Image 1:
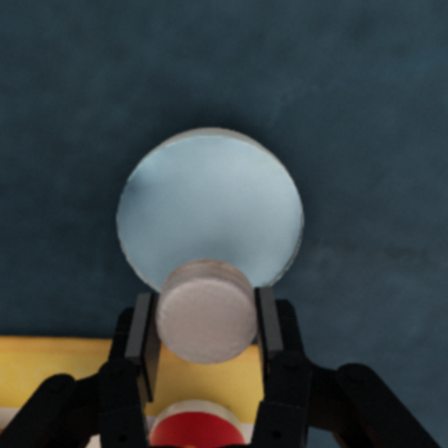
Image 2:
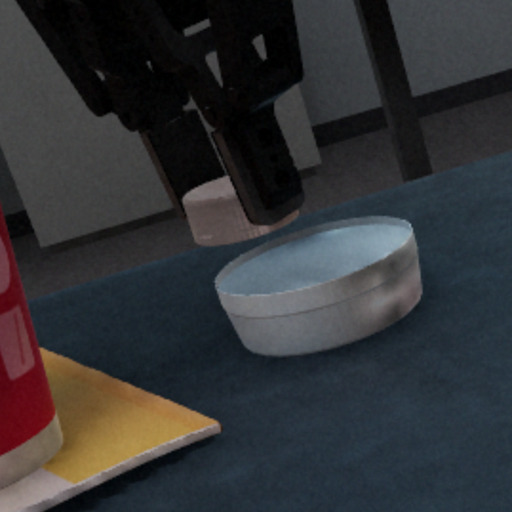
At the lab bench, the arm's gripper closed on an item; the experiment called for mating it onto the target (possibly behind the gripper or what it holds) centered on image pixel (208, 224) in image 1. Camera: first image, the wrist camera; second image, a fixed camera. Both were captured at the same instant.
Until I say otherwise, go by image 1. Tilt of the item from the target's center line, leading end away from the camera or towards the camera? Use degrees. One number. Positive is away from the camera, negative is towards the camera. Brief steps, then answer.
If it were straight, the item would be seen about 32° from end-on
It's seen about 31° from end-on
Its rear end leans 32 - 31 = 1° towards the camera, so its leading end points away from the camera
Answer: +1
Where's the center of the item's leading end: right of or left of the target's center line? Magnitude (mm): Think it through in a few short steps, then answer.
Leading end at [207, 301], target at [208, 224]
Gap along the axis ≈ 23.8 mm
Pushed straight on, it lands at [207, 272]
Its miss has a component of 0.1 px left
Scale that way ≈ 2.29 px/mm
Offset = 0.1 / 2.29 = 0.0 mm
Answer: 0.0 mm
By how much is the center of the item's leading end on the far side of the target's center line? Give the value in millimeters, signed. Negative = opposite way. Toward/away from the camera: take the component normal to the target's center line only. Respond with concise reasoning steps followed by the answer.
Image 1: leading end at [207, 301], target at [208, 224]
Image 2: leading end at [247, 226], target at [316, 261]
Let g be the gap along the axis, d the offset away from image 1's camera, and s the offset to the right in image 1
s ≈ 0.0 mm
In image 1 it looks 30.9 mm out along the axis: 0.4 g + 0.92 d = 30.9
In image 2 it looks 19.5 mm out along the axis: 0.96 g - 0.14 d - 0.25 s = 19.5
Solving: g = 23.7 mm, d = 23.3 mm
Answer: +23.3
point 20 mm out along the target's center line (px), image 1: [208, 245]
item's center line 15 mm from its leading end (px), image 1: [206, 321]
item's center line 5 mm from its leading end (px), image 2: [243, 214]
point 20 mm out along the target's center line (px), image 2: [302, 213]
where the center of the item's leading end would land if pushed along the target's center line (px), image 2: [266, 285]
